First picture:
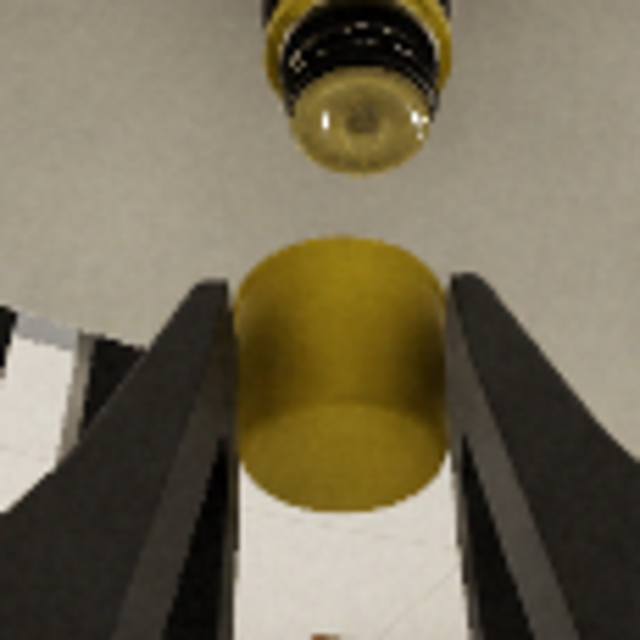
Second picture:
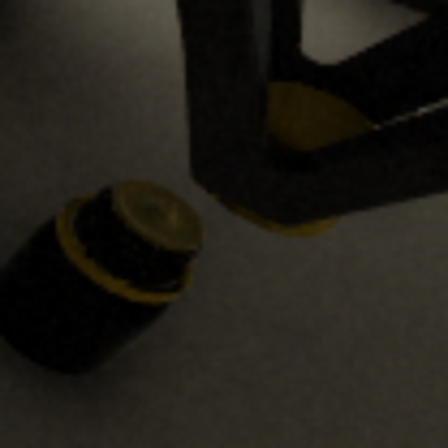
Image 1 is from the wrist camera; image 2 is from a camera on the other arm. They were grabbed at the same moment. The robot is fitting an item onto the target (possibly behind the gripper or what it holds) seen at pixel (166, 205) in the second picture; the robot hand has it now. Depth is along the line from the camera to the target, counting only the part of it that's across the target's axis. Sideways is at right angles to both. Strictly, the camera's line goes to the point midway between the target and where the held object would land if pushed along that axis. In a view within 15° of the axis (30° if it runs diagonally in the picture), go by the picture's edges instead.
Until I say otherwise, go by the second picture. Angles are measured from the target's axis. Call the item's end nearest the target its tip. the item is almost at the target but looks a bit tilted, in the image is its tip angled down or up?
its tip is angled down.

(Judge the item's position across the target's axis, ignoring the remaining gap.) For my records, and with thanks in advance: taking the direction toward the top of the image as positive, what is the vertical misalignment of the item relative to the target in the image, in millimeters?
-7.0 mm

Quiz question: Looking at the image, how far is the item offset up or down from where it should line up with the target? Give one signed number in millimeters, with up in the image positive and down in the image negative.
-7.0 mm

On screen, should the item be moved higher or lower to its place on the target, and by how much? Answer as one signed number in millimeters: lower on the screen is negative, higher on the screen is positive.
+7.0 mm
